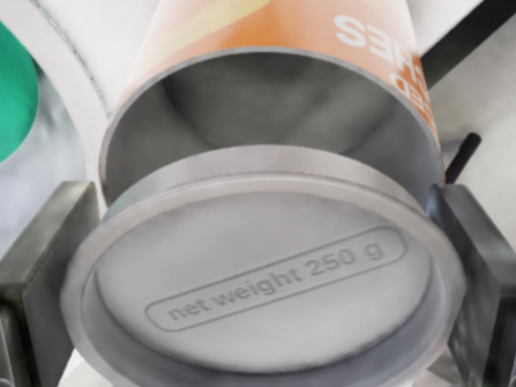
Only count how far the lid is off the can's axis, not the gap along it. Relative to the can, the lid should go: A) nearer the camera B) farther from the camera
A
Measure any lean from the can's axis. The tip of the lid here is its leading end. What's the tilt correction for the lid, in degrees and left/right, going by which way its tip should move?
5° right
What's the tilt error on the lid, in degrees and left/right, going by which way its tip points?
5° left
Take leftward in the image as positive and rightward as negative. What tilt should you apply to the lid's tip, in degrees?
-5°
